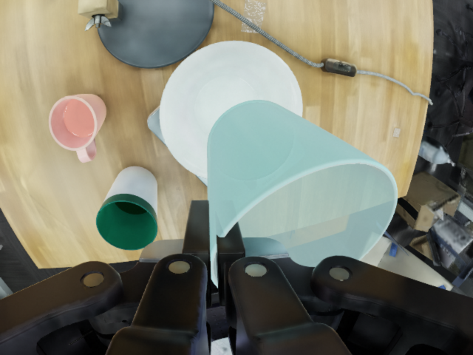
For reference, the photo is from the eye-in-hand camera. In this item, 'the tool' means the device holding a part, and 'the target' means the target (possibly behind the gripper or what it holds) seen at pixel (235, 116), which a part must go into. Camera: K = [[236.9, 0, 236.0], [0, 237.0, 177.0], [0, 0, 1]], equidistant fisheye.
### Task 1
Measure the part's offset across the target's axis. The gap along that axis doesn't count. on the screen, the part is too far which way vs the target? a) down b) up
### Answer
b
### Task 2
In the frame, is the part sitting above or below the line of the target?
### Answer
Above
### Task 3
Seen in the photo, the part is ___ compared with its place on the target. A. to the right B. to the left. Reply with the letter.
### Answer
B
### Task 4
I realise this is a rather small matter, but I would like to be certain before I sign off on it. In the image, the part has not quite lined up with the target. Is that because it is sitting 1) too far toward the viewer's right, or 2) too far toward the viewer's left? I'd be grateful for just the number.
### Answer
2
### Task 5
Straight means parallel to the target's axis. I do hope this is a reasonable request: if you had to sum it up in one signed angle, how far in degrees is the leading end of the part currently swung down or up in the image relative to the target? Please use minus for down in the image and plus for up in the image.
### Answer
+8°
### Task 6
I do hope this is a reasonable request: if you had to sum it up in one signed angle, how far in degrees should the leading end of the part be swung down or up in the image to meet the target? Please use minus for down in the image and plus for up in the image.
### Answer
-8°
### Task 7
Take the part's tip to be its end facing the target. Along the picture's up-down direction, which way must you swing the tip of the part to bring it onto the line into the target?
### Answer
Downward
